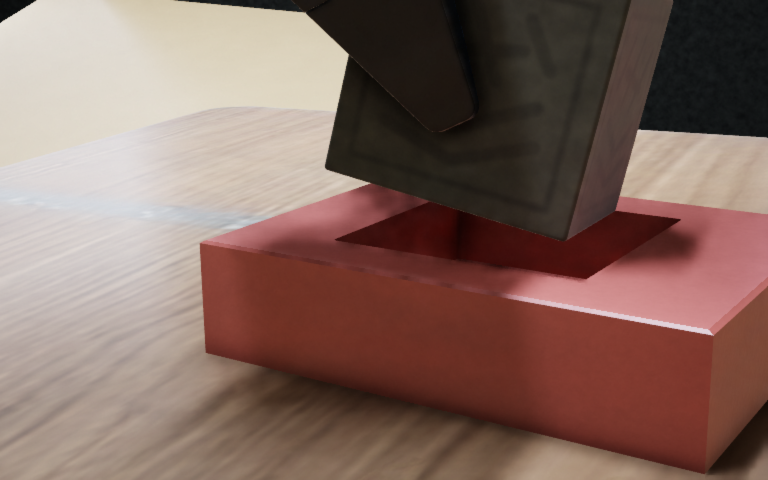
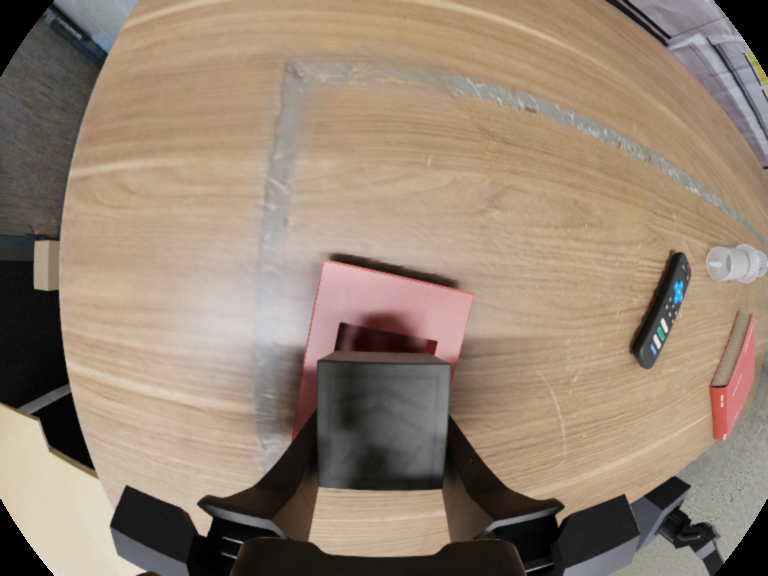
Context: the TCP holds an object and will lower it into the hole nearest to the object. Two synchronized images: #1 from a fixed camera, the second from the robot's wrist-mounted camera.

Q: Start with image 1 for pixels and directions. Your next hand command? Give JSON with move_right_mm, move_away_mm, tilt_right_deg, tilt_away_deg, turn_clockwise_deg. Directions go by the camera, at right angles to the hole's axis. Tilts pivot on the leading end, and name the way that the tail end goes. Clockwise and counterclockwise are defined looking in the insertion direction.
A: {"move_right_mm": 8.1, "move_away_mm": -1.6, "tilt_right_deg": -13, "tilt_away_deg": -3, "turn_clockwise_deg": 10}
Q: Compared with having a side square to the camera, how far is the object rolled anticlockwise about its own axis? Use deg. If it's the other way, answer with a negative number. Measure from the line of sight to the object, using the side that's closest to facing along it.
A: -16
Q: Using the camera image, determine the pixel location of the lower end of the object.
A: (476, 192)
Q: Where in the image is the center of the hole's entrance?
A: (511, 229)
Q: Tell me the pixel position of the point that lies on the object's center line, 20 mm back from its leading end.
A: (497, 107)
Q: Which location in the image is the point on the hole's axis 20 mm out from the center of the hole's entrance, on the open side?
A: (513, 143)
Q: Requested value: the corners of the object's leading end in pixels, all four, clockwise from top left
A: (322, 169), (407, 151), (615, 212), (565, 243)
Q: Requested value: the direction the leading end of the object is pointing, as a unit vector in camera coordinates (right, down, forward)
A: [-0.22, 0.95, 0.24]
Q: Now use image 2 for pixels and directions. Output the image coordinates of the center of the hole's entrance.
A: (378, 382)
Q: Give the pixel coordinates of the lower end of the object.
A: (381, 401)
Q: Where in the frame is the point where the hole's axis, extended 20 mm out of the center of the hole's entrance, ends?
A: (382, 396)
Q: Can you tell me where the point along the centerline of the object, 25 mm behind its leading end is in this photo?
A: (381, 413)
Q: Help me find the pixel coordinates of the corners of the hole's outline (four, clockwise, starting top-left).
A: (339, 321), (438, 340), (412, 432), (320, 418)
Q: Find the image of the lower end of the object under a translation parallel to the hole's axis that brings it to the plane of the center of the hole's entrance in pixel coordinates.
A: (379, 395)
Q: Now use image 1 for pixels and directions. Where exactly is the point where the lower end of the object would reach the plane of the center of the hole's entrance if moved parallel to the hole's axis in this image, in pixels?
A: (476, 227)
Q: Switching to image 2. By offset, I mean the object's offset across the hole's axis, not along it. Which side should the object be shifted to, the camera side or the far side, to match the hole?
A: The camera side, 8.2 mm.
